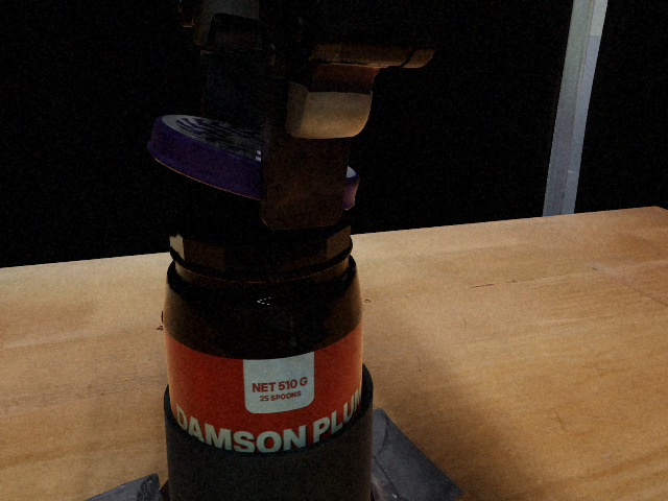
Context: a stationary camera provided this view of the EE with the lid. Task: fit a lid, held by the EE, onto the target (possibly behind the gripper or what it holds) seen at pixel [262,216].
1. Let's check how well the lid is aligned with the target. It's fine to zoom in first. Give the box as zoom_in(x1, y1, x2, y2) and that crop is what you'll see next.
zoom_in(50, 60, 380, 390)
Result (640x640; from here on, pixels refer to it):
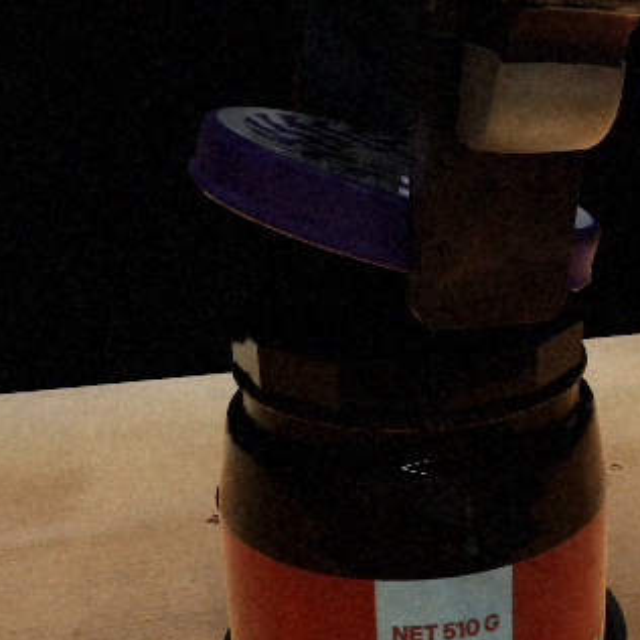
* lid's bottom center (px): (397, 221)
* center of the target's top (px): (411, 302)
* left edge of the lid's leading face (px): (190, 166)
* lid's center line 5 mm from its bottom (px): (404, 193)
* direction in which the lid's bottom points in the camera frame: [-0.29, 0.91, 0.28]
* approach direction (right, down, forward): [-0.02, 0.93, 0.37]
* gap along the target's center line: 14.8 mm
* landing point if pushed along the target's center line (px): (400, 306)

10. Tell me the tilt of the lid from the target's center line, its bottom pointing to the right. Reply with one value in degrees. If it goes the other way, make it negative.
-16

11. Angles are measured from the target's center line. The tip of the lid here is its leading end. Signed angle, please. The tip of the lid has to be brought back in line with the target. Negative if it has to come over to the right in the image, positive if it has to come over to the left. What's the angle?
-16°

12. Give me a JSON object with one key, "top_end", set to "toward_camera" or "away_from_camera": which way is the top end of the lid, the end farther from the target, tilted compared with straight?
{"top_end": "away_from_camera"}

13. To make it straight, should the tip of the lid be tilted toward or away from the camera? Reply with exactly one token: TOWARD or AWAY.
AWAY

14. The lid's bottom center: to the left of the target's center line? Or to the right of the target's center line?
left

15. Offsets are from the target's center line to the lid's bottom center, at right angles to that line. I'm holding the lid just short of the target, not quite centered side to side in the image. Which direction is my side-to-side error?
Leftward.
